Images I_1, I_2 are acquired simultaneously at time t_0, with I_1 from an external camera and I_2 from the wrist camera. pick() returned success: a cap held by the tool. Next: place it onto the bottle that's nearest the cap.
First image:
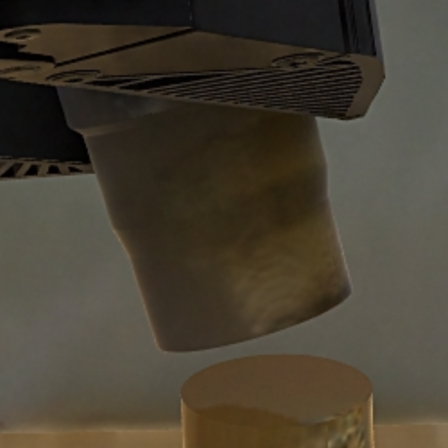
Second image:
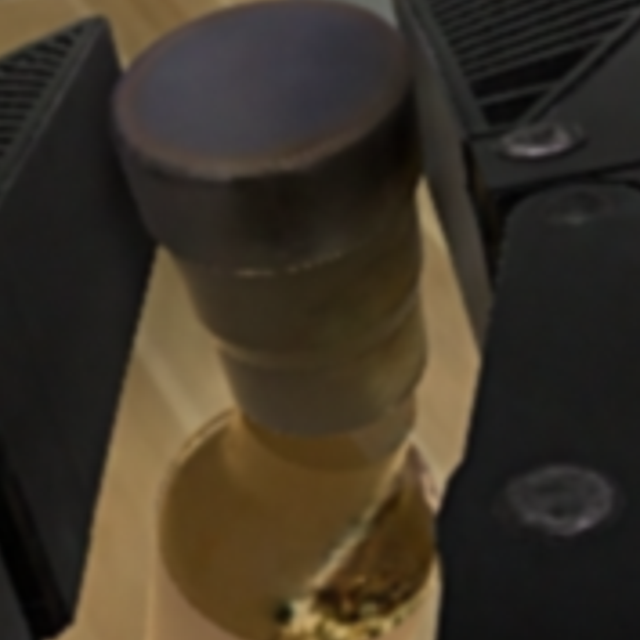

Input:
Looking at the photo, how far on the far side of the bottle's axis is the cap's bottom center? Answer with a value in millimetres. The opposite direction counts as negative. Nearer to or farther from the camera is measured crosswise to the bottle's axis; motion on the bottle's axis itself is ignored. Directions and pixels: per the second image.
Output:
-2
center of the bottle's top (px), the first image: (276, 389)
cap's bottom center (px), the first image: (255, 319)
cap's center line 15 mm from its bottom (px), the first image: (222, 209)
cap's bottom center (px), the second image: (326, 358)
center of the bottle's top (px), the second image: (327, 397)
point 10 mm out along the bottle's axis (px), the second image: (338, 349)
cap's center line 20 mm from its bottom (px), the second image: (297, 247)
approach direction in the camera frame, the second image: [-0.14, 0.71, 0.69]
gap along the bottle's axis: 10 mm
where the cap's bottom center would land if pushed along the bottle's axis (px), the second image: (316, 408)
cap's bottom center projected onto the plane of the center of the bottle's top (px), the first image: (257, 392)

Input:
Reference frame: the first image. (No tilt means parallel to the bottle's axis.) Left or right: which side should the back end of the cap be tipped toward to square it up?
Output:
Right

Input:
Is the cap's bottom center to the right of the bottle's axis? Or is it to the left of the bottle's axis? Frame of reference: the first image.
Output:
left

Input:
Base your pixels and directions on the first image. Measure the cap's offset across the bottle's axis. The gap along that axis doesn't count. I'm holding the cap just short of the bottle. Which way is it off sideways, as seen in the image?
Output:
Left.
